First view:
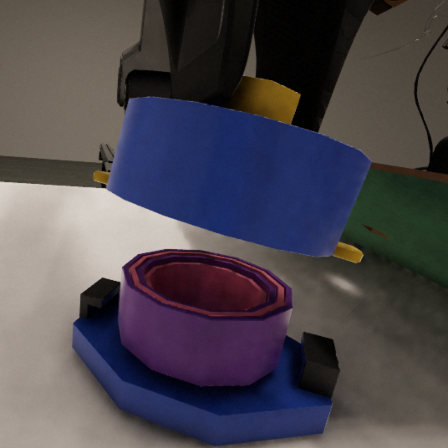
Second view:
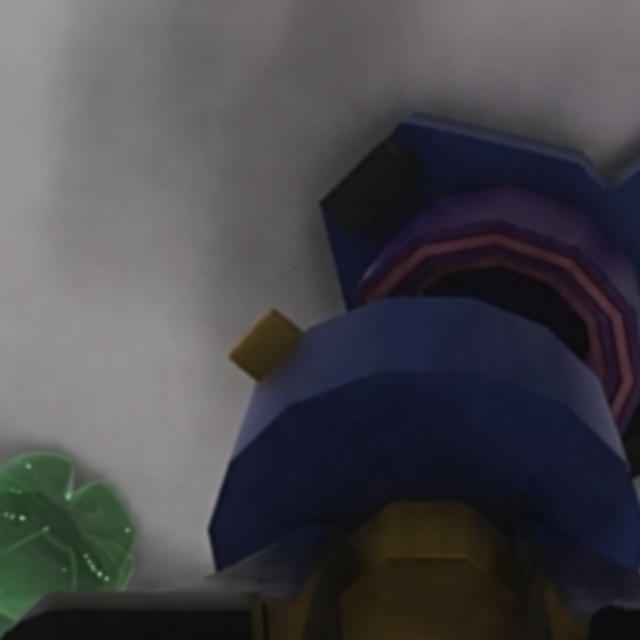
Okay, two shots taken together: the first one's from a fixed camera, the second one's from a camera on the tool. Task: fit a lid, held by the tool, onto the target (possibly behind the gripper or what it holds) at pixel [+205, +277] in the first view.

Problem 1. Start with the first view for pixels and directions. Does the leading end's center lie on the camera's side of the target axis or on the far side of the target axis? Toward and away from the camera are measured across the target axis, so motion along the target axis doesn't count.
Camera's side
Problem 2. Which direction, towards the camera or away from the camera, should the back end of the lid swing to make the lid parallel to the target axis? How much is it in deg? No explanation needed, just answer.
Towards, 7°
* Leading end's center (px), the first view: (212, 216)
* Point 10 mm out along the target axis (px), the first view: (209, 252)
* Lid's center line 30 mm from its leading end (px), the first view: (243, 122)
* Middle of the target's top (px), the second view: (491, 367)
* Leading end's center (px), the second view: (428, 472)
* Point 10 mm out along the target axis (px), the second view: (484, 391)
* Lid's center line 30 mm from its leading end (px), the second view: (427, 580)
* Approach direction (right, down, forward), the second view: [0.23, -0.58, 0.78]
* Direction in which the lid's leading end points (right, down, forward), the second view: [0.03, -0.59, 0.81]
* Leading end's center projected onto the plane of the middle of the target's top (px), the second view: (453, 401)
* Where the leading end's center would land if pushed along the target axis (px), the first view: (200, 289)
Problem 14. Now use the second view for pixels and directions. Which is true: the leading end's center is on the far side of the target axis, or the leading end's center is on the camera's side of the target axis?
Far side
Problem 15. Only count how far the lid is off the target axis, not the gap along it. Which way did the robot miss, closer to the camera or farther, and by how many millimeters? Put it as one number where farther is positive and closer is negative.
+10.7 mm
